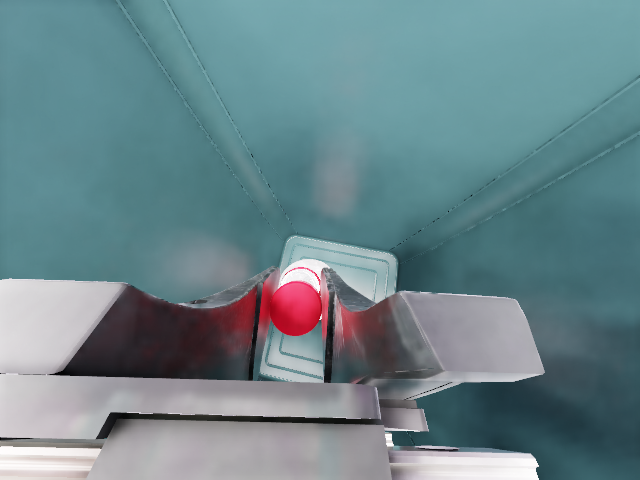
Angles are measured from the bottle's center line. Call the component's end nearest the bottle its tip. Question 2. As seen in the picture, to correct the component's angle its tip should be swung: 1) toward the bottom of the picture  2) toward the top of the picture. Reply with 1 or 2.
1

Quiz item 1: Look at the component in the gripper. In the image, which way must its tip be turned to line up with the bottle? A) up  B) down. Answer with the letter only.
B

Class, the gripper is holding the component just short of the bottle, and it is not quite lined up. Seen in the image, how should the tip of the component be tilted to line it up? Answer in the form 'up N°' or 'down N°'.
down 5°

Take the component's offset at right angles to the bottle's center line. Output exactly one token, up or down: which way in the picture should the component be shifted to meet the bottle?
up

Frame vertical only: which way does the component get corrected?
Toward the top
